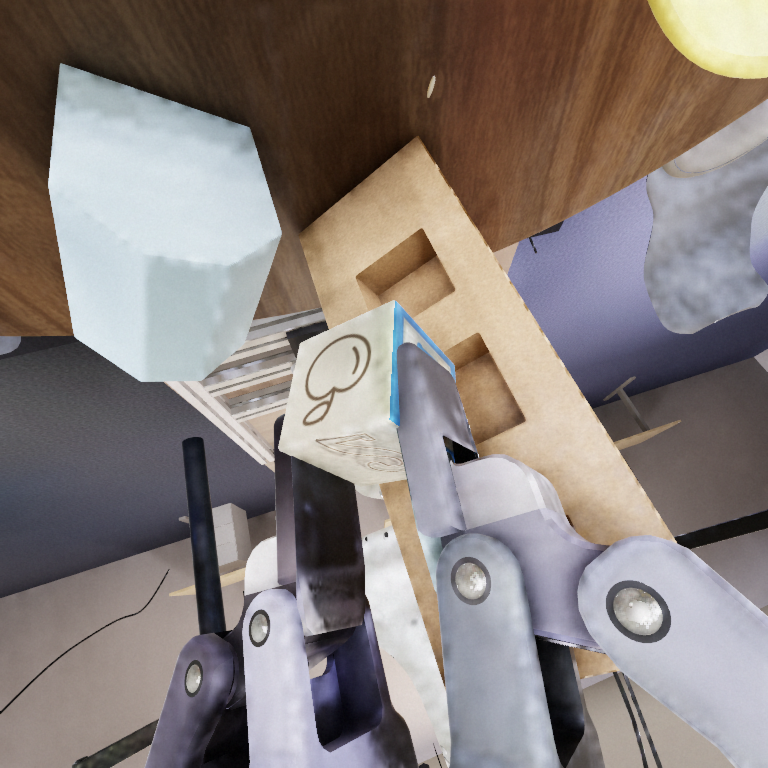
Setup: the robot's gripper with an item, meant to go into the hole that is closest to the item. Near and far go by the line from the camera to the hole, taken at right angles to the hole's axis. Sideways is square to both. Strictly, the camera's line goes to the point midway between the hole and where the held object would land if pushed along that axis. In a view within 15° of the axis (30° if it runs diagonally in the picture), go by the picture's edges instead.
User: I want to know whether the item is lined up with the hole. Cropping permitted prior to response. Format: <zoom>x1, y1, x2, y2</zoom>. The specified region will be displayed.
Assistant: <zoom>320, 290, 630, 600</zoom>
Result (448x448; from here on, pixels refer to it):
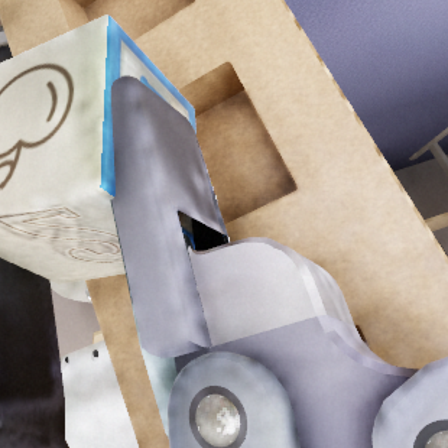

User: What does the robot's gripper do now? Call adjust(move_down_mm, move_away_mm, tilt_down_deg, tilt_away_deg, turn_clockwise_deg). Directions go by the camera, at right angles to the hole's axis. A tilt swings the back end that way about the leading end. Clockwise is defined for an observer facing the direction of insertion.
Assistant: adjust(-12.9, -1.2, 9, -13, -15)

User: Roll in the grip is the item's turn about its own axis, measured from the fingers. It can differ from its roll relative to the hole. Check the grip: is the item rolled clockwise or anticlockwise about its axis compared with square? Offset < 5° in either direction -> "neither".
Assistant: clockwise

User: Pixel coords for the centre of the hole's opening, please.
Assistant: (194, 156)

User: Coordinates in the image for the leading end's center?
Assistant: (127, 196)

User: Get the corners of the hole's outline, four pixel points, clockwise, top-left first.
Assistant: (109, 130), (229, 59), (299, 189), (158, 255)

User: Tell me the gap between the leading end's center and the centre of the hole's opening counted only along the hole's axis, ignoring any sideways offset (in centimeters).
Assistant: 1.7 cm

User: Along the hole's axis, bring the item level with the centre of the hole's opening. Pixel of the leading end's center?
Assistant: (163, 209)

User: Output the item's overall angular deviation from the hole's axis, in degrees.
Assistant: 15.7°
